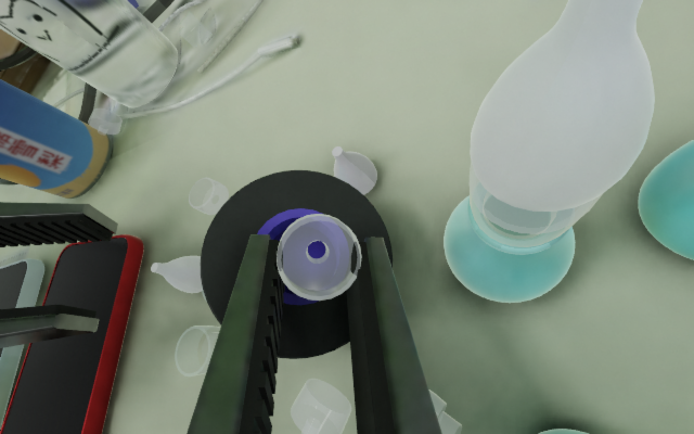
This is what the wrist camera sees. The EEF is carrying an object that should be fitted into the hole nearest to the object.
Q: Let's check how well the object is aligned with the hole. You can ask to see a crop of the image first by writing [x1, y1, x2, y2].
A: [200, 150, 420, 370]
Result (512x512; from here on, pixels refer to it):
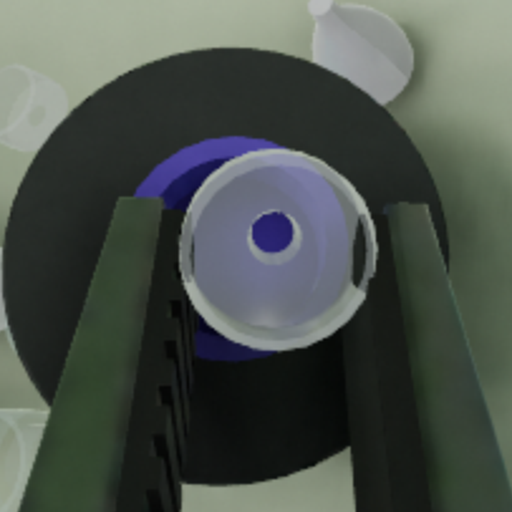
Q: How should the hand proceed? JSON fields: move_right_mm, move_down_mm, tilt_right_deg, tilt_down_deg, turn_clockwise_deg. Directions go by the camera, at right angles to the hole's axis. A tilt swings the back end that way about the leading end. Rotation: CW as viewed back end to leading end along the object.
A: {"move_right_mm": -4.4, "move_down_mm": -0.6, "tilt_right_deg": -1, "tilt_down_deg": -19, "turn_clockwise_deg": 0}
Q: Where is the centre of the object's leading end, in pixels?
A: [272, 232]
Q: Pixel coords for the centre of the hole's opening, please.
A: [236, 243]
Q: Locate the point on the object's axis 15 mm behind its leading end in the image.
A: [279, 249]
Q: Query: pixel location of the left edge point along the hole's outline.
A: [142, 240]
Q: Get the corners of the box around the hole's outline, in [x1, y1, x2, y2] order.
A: [141, 156, 326, 337]
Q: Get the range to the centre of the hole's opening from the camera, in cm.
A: 9.3 cm
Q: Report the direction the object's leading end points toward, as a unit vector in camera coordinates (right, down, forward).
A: [-0.15, -0.01, 0.99]
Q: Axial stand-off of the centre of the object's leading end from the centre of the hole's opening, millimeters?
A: Can't tell exactly when looking along the axis: probably 7 to 18 mm. A side view would help.
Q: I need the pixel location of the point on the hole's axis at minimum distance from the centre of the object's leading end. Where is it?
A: [235, 226]
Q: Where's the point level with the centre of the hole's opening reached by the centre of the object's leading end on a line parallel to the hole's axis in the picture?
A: [269, 248]
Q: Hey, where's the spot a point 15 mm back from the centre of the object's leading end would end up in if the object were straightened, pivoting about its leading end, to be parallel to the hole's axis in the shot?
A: [279, 199]
